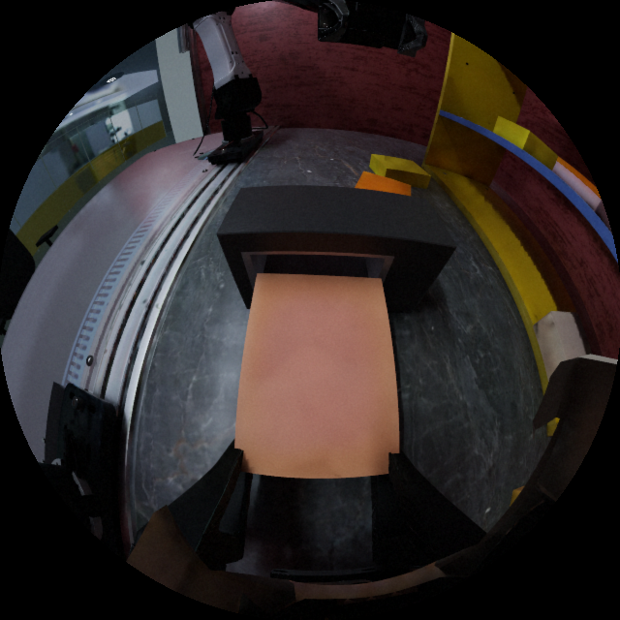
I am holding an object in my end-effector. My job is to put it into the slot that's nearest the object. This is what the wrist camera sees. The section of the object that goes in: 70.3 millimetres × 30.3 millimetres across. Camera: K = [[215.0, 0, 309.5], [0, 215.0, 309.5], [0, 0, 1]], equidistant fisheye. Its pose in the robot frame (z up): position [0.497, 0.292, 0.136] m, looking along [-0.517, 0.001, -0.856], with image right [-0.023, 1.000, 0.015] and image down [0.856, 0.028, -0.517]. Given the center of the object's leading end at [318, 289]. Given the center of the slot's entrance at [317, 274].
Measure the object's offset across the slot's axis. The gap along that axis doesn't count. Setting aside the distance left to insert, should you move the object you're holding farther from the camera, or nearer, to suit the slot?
Nearer
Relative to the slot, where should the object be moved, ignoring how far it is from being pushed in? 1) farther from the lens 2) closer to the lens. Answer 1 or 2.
2
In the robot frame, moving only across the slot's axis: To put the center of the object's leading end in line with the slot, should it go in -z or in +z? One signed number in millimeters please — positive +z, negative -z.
10.0
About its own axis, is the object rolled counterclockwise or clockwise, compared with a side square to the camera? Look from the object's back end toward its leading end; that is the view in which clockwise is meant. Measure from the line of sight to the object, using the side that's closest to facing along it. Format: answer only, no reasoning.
Clockwise
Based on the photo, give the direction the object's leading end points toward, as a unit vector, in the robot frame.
[-1.00, 0.00, 0.04]
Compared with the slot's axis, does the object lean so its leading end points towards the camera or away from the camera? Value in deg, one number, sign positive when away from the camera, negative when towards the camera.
-2
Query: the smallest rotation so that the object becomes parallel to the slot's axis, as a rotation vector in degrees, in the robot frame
[0, -2, 0]
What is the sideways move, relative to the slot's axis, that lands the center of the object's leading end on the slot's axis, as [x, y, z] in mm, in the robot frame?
[0.0, -1.2, 10.0]
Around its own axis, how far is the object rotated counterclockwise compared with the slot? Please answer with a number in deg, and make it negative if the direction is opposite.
0
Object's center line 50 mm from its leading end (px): [317, 372]
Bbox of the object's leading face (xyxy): [256, 273, 381, 304]
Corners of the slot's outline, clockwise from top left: [249, 254], [385, 258], [371, 293], [259, 290]
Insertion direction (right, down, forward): [0.02, -0.86, 0.52]
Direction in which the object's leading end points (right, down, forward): [0.03, -0.88, 0.48]
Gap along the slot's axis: 3.4 mm
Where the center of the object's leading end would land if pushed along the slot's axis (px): [318, 285]
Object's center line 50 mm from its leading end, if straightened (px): [317, 371]
